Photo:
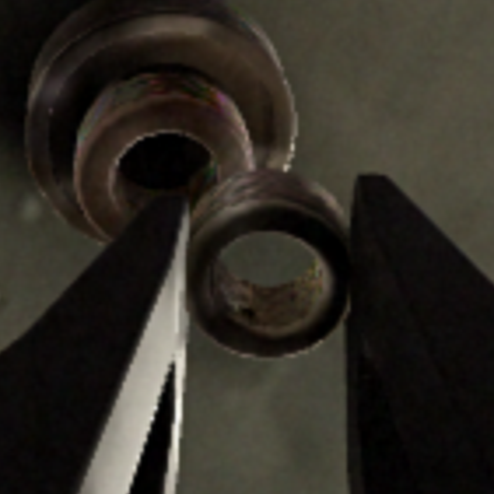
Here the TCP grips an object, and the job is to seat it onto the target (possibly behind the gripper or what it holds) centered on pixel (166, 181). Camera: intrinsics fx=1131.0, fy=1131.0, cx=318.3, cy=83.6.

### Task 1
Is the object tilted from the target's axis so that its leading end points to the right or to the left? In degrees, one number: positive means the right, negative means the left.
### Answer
+7.2
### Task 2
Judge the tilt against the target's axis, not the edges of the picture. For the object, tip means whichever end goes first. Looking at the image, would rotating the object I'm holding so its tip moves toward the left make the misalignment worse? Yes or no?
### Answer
No
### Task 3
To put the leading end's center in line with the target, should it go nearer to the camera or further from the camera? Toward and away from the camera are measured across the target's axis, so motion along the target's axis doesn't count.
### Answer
nearer
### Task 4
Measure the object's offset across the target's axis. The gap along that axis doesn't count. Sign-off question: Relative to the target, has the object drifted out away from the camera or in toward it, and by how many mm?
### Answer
Out away from the camera, 2 mm
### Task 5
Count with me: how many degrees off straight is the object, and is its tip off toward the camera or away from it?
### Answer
6.3 degrees, away from the camera.
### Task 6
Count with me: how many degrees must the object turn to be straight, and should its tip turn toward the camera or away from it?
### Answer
6.3 degrees, toward the camera.
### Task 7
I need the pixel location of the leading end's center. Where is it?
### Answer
x=268, y=240
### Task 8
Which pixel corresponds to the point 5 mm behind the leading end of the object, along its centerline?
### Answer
x=268, y=265
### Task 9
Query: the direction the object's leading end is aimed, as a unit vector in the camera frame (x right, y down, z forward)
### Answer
[-0.04, -0.33, 0.94]
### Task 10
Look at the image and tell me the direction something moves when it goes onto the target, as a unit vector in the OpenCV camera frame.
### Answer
[-0.18, -0.41, 0.90]
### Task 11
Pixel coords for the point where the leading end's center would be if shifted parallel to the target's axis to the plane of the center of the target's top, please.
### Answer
x=252, y=177
